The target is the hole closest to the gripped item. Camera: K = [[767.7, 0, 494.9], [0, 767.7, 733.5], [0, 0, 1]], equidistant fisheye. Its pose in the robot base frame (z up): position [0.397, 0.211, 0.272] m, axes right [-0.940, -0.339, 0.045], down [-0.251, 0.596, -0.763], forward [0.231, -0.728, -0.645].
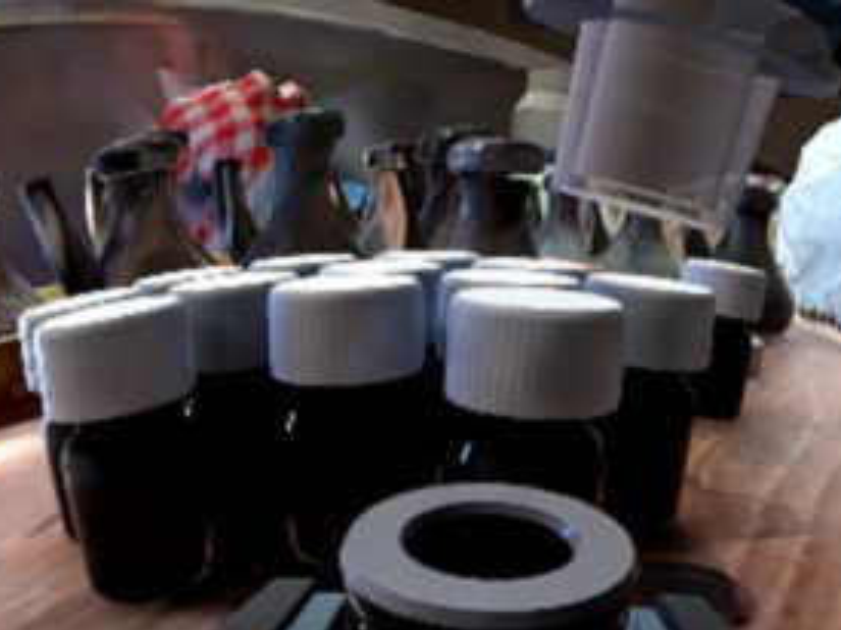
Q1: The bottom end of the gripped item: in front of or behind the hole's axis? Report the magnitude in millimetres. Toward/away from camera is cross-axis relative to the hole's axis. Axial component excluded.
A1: behind, 1.2 mm
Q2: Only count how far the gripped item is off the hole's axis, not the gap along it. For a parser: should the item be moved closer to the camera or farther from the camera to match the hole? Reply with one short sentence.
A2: It should be moved closer to the camera.
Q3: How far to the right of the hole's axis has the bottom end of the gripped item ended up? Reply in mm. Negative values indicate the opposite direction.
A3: 7.2
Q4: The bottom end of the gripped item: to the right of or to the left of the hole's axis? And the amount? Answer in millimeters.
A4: right, 7.2 mm
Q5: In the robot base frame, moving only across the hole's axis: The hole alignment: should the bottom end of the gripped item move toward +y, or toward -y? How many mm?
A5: +y, 3.0 mm
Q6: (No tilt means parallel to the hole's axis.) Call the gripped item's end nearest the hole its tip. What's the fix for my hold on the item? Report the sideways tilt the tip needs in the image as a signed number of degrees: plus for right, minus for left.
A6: 8°
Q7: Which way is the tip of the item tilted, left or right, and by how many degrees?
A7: Left, 8 degrees
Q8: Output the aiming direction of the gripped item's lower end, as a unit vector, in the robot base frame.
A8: [0.16, -0.02, -0.99]
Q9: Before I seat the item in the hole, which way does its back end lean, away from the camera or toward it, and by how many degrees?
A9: Toward the camera, by 4 degrees.
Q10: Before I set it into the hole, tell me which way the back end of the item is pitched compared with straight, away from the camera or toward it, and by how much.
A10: Toward the camera by 4°
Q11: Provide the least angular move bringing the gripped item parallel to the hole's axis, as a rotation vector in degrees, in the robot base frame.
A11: [1, 9, 0]
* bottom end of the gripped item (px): (639,208)
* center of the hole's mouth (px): (490,537)
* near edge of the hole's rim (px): (480,577)
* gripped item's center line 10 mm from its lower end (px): (682,47)
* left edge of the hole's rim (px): (405,531)
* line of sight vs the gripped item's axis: 87 deg
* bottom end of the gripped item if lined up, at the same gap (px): (507,197)
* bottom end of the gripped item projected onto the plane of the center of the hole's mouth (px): (602,539)
